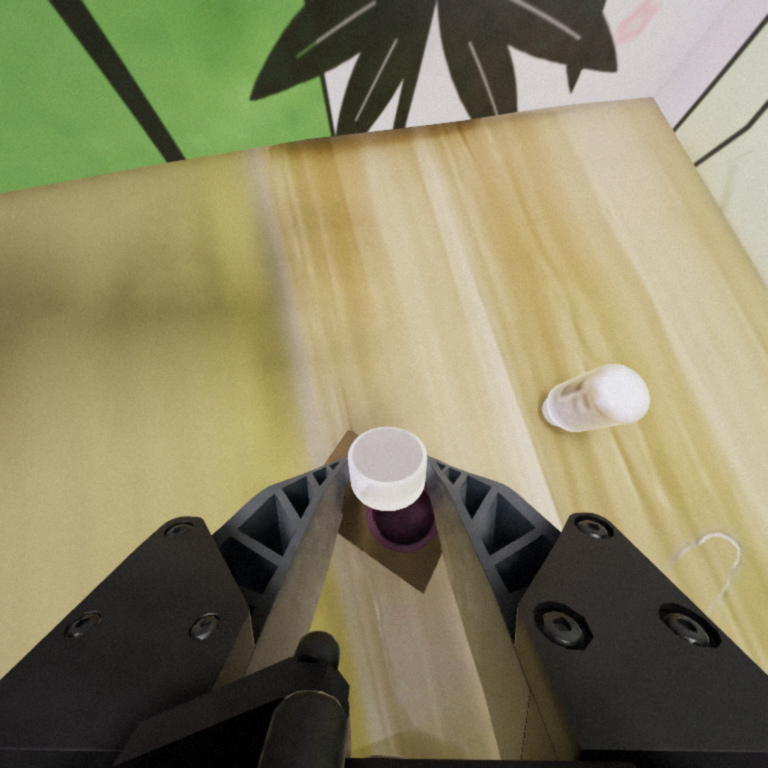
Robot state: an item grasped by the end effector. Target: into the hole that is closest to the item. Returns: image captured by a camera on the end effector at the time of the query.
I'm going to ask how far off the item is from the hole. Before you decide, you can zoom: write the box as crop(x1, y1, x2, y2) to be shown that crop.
crop(300, 430, 460, 590)
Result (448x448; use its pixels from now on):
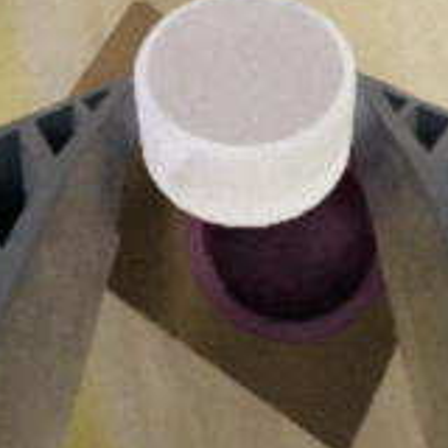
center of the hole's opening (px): [288, 223]
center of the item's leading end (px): [246, 136]
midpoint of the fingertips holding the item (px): [246, 86]
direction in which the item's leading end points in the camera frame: [0.02, 0.81, 0.58]
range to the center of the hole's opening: 15.9 cm
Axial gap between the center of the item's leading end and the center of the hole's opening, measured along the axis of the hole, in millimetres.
Unclear when looking along the axis: about 35 to 52 mm. A look from the side would settle it.
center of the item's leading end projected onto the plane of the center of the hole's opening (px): [270, 201]
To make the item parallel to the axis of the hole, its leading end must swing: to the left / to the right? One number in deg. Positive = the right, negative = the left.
+5
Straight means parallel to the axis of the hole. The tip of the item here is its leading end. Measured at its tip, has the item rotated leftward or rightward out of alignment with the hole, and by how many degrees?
Leftward, 5°
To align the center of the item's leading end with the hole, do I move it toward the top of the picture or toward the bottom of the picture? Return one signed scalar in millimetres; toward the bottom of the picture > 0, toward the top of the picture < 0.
+3.5
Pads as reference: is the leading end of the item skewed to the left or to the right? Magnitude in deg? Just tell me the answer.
0°
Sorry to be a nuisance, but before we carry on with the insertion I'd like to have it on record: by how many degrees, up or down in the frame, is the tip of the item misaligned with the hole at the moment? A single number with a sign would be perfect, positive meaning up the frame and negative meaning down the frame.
-22°
